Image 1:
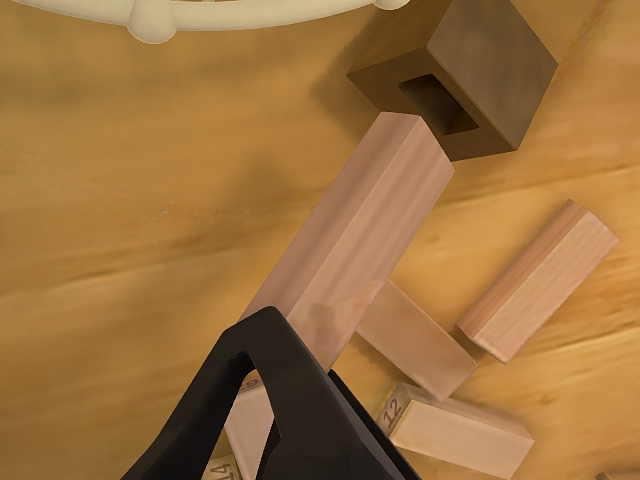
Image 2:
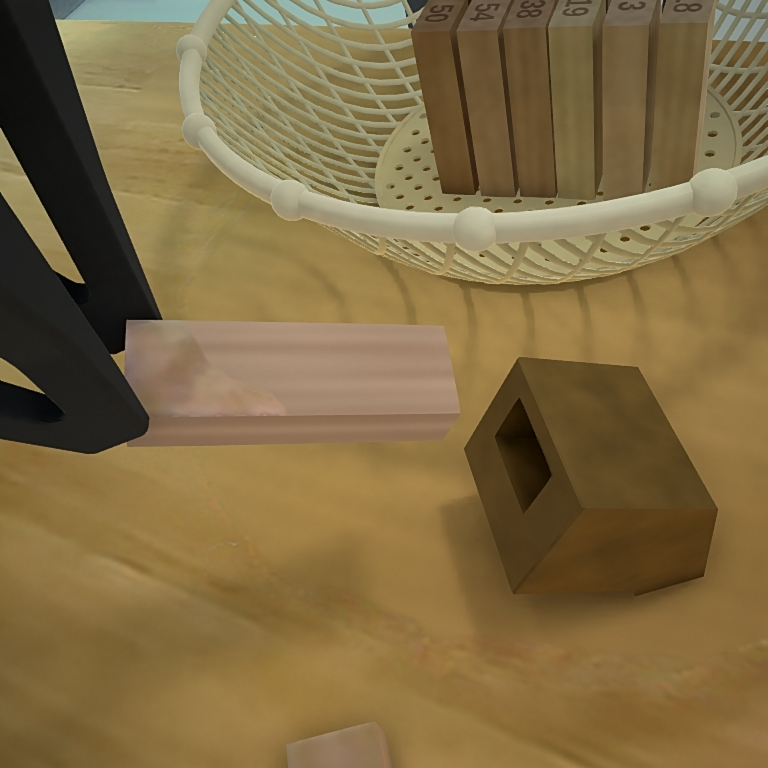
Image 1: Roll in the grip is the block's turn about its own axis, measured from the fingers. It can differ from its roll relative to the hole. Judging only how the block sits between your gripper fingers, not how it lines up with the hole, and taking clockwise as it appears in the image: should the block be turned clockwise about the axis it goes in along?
No

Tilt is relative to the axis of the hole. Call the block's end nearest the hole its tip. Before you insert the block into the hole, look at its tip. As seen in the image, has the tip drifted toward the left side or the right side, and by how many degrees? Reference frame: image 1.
The right side, 4 degrees

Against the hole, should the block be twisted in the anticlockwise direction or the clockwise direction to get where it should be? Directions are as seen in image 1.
anticlockwise

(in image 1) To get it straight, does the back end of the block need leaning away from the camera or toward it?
Toward the camera

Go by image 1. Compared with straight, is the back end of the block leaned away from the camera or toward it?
Away from the camera

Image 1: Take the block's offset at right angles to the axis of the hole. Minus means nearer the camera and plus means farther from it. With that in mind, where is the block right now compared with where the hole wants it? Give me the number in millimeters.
-15.9 mm
